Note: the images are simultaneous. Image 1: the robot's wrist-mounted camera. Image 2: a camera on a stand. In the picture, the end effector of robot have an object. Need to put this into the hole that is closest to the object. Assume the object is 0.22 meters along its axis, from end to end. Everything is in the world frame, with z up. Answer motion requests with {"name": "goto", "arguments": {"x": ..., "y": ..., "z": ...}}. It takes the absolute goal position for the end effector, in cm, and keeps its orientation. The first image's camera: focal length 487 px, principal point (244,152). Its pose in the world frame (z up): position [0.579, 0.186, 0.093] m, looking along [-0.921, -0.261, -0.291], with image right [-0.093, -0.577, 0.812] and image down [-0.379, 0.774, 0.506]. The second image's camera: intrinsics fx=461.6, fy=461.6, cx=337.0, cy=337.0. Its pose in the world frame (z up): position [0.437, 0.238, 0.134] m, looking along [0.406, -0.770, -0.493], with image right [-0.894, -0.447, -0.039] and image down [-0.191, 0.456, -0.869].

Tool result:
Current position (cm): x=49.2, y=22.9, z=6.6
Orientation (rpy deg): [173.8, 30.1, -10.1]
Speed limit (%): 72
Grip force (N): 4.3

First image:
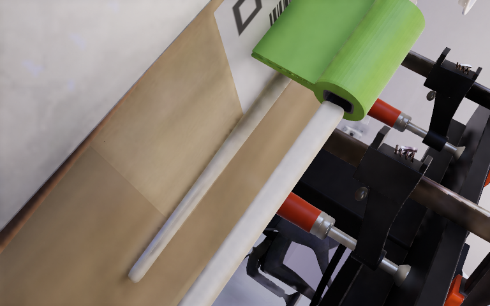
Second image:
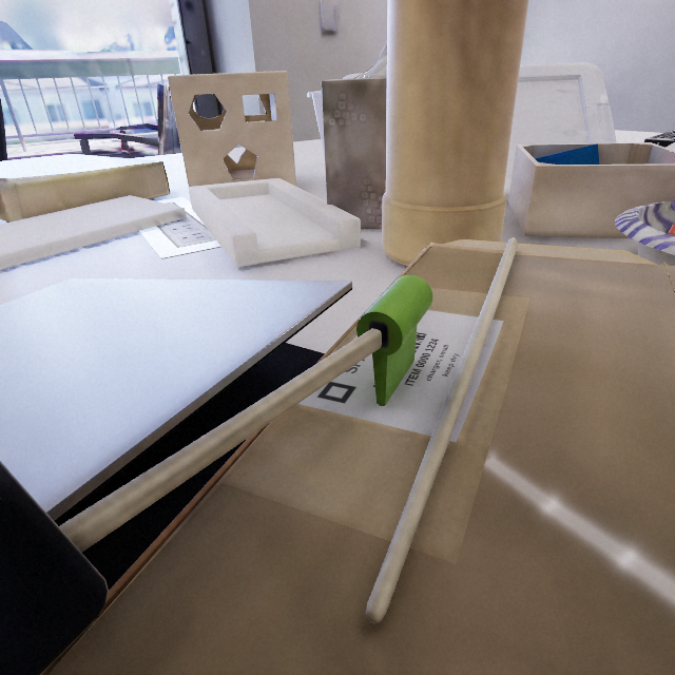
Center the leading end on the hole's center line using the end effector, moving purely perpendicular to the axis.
{"name": "goto", "arguments": {"x": 49.2, "y": 22.9, "z": 6.6}}

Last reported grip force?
4.3 N
